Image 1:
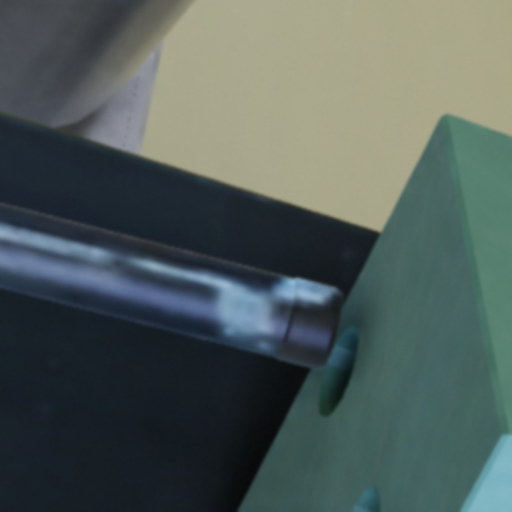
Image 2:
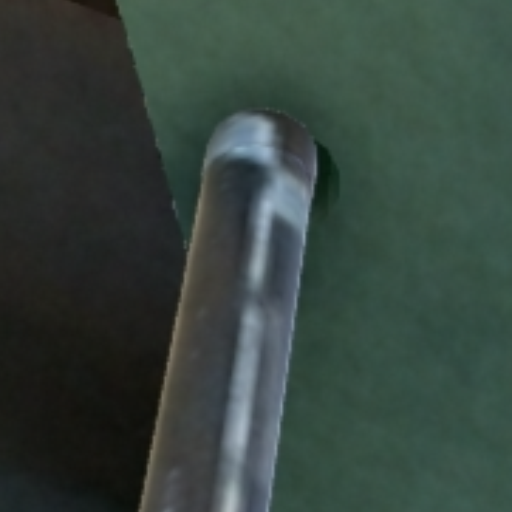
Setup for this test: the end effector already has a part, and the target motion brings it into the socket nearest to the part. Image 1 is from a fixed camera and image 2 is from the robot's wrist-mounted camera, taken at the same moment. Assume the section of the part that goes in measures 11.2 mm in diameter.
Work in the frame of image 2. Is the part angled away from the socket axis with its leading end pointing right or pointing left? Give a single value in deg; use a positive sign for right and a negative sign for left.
+2
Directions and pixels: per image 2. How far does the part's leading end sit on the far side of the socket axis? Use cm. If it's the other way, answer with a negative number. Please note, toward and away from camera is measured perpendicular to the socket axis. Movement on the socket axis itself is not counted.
-0.54
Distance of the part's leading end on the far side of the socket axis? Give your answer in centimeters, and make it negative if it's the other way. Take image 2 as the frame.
-0.54
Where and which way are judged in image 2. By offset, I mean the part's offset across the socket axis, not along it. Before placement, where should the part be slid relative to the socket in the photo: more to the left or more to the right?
It should be slid more to the right.
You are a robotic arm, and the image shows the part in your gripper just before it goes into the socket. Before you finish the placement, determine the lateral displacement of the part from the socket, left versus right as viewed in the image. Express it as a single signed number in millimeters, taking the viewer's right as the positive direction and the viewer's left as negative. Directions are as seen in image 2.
-1.8 mm
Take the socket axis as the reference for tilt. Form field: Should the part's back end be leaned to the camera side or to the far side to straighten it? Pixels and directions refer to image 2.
The back end should be leaned 8° to the camera side.
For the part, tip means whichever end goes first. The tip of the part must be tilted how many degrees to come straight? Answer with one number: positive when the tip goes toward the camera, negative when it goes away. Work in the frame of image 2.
-8°
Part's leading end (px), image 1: (332,330)
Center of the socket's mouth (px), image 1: (338,371)
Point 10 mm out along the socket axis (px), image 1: (269,348)
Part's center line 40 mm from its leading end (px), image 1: (38,255)
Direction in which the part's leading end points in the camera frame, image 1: [0.96, 0.25, 0.15]
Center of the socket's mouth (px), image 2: (277,183)
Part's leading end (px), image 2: (263,150)
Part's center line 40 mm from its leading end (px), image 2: (221,411)
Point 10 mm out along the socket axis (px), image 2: (272,230)
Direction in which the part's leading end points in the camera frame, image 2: [0.12, -0.60, 0.79]
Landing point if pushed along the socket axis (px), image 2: (264,134)
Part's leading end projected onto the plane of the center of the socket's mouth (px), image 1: (355,337)
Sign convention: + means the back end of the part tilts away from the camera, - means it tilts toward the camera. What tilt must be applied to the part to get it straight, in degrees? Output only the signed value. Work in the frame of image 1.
-7
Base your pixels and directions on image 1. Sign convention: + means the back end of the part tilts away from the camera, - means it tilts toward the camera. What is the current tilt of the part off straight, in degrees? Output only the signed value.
+7
